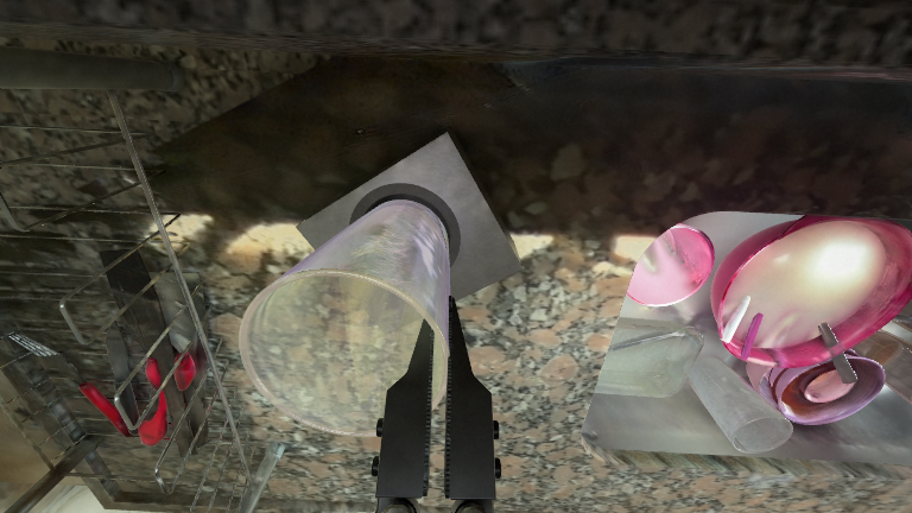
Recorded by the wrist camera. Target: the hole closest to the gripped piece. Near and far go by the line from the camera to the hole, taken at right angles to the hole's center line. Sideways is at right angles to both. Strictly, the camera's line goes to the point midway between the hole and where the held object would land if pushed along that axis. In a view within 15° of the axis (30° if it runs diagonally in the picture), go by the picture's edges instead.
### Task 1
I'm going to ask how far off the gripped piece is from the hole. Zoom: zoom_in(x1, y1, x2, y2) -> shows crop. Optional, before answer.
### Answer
zoom_in(230, 143, 600, 513)
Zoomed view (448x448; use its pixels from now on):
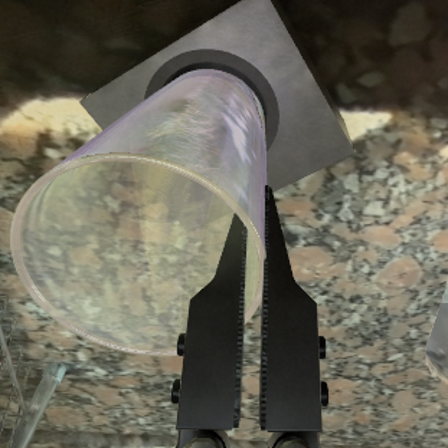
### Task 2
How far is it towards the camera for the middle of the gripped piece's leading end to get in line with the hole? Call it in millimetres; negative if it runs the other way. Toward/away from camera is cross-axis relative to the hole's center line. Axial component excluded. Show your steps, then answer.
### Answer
Leading end at (211, 119), hole at (211, 116)
Gap along the axis ≈ 13.9 mm
Pushed straight in, it lands at (215, 110)
Its miss has a component of 7.7 px closer to the camera
Scale that way ≈ 1.64 px/mm
Offset = 7.7 / 1.64 = 4.7 mm
=> -4.7
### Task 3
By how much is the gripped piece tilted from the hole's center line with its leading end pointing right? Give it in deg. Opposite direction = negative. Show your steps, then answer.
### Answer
Leading end at (211, 119)
50 mm back along its center line: (190, 164)
If it were straight, that would be at (191, 167)
The difference has a component of 2.8 px left
At about 2.49 px/mm, that's 2.8 / 2.49 = 1.1 mm
Its tail end leans asin(1.1 / 50) = 1° that way, so its leading end points right
=> 1
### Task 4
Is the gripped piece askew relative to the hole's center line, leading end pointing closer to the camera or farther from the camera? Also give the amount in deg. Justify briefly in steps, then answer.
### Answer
If it were straight, the gripped piece would be seen about 25° from end-on
It's seen about 24° from end-on
Its tail end leans 25 - 24 = 1° closer to the camera, so its leading end points farther from the camera
=> Farther, 1 degree
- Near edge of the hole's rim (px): (232, 67)
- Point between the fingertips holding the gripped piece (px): (257, 180)
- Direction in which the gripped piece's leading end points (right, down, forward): [0.03, -0.40, 0.91]
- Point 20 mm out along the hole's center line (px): (205, 131)
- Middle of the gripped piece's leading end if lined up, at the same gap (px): (207, 126)
